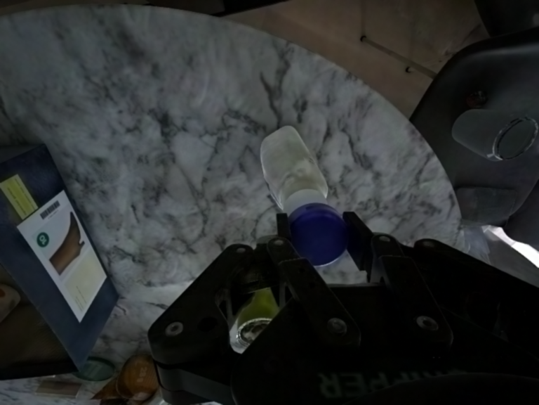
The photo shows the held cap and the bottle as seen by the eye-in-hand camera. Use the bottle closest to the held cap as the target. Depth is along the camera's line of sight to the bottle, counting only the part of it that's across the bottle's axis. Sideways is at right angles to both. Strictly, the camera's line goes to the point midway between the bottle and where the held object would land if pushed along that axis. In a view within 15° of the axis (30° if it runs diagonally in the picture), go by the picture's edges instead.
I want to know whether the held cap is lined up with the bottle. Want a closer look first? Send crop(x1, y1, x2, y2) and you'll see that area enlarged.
crop(250, 160, 380, 290)
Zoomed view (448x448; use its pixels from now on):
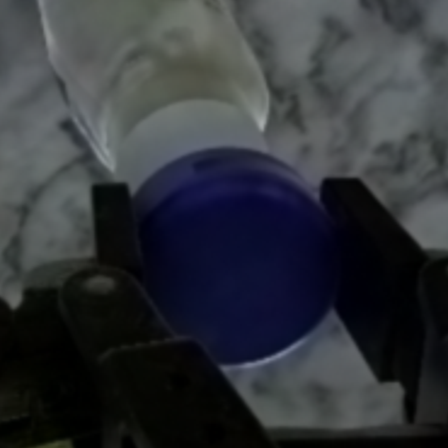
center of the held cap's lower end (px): x=219, y=238
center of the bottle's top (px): x=191, y=167
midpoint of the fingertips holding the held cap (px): x=220, y=223
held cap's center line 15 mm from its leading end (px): x=233, y=276
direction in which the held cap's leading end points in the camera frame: [-0.01, -0.37, 0.93]
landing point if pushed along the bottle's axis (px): x=186, y=148
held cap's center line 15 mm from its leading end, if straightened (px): x=237, y=287

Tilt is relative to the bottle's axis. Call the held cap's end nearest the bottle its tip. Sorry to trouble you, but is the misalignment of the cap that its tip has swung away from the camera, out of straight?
Yes

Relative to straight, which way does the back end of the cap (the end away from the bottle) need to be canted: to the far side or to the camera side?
Far side

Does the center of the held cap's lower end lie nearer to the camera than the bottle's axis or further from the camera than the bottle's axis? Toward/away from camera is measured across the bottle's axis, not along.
nearer

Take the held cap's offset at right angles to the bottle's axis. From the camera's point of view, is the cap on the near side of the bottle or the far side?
The near side.
